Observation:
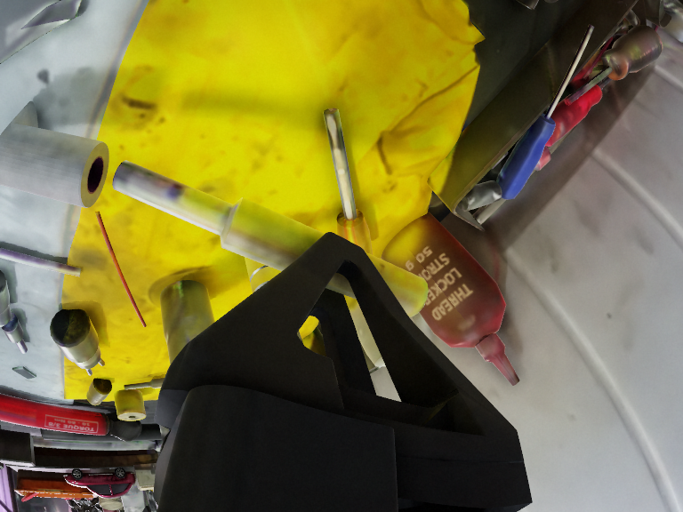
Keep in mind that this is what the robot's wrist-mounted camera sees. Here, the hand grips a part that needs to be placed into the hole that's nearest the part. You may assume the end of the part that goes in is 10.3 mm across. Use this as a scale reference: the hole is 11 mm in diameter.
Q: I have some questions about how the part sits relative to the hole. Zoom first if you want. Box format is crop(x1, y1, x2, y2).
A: crop(70, 80, 250, 260)
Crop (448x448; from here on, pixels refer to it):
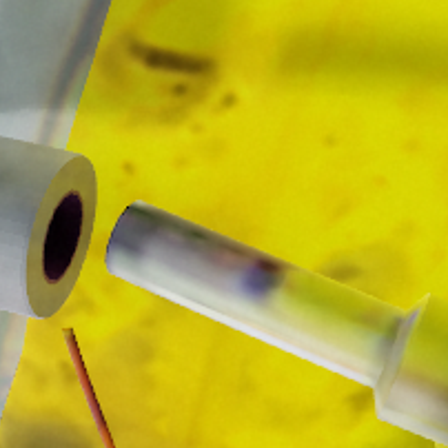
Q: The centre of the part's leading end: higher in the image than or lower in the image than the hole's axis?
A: Higher
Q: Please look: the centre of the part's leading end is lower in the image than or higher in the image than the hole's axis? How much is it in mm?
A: 2.0 mm higher
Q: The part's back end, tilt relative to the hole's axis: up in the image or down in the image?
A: Down
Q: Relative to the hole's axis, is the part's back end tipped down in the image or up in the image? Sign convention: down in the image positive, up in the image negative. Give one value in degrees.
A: +8
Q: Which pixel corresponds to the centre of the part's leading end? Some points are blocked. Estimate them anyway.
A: (121, 234)
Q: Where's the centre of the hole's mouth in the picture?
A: (63, 237)
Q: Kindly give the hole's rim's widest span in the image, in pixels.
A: 90
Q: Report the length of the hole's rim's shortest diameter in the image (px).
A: 32
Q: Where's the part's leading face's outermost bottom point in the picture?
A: (107, 272)
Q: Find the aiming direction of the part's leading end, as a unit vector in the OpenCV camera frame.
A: [-0.84, -0.36, -0.40]
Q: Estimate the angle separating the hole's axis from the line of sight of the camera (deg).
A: 67
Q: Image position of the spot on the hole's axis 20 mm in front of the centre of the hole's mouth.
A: (200, 271)
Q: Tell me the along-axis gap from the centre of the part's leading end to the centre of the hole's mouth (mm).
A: 7.4
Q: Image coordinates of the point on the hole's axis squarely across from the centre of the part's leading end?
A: (112, 249)
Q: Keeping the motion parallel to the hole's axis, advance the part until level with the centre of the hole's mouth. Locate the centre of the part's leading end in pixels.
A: (73, 223)
